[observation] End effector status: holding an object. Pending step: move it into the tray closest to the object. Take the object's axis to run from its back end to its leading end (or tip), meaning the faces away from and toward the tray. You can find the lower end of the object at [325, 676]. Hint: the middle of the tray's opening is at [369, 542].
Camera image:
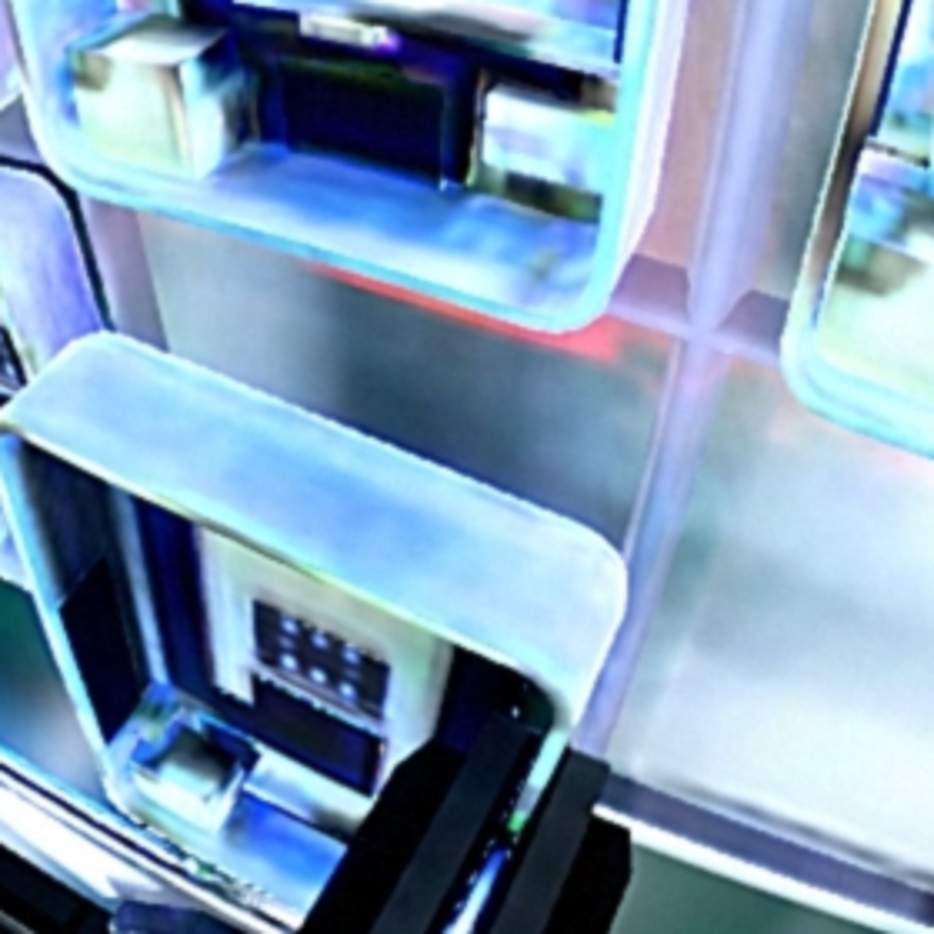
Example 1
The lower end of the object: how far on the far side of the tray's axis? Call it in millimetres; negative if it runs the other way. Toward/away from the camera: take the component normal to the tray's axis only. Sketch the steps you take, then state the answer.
Leading end at [325, 676], tray at [369, 542]
Gap along the axis ≈ 26.1 mm
Pushed straight in, it lands at [406, 543]
Its miss has a component of 18.7 px toward the camera
Scale that way ≈ 3.3 px/mm
Offset = 18.7 / 3.3 = 5.7 mm
Final answer: -5.7

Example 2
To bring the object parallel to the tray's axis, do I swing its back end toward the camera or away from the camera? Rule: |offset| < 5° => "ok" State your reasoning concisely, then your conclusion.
Leading end at [325, 676]
10 mm back along its center line: [290, 730]
If it were straight, that would be at [290, 732]
The difference has a component of 1.5 px toward the camera
At about 2.39 px/mm, that's 1.5 / 2.39 = 0.6 mm
Its back end leans asin(0.6 / 10) = 3° that way, so its leading end points away from the camera
Final answer: ok

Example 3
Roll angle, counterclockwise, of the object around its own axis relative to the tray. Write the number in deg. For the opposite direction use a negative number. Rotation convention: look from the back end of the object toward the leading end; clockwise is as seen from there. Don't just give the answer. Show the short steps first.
Across its leading end, its midline runs from [135, 581] to [538, 775]
Matched to the tray, that would run from [138, 591] to [541, 766]
So it's rolled about 5° clockwise
Final answer: -5

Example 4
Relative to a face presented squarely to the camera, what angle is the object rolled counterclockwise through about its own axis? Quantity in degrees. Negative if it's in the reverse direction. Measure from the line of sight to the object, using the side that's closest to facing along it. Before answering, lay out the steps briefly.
Across its leading end, its midline runs from [135, 581] to [538, 775]
Square to the camera, that would run from [134, 551] to [520, 795]
So it's rolled about 14° counterclockwise
Final answer: 14
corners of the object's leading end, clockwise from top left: [83, 310], [645, 540], [479, 893], [170, 736]
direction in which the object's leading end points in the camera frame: [0.46, -0.64, 0.61]
